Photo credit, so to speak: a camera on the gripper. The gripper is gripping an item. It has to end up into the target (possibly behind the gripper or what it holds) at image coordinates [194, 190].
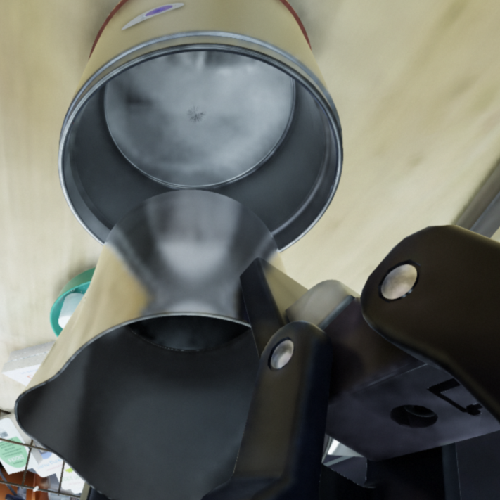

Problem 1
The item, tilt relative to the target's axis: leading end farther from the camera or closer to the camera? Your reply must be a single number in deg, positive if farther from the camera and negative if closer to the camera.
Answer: 26
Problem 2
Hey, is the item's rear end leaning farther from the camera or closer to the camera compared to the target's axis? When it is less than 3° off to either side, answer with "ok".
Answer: Closer
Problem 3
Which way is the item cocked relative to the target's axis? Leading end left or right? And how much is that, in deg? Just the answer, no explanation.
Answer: Left, 1°
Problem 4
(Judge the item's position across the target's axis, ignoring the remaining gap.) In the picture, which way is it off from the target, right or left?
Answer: left
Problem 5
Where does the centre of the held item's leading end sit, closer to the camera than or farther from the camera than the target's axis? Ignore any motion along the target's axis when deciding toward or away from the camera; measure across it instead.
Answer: Farther
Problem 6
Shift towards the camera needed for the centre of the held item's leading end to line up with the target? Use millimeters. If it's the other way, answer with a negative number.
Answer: 31
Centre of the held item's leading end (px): (188, 278)
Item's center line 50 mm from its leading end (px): (187, 346)
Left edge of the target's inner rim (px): (65, 190)
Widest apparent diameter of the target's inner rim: 275 px
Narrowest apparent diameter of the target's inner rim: 221 px
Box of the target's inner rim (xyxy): [64, 50, 337, 272]
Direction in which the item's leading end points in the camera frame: [0.09, -0.43, 0.90]
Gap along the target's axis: 22 mm
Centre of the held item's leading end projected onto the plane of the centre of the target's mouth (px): (189, 241)
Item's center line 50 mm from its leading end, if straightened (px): (185, 388)
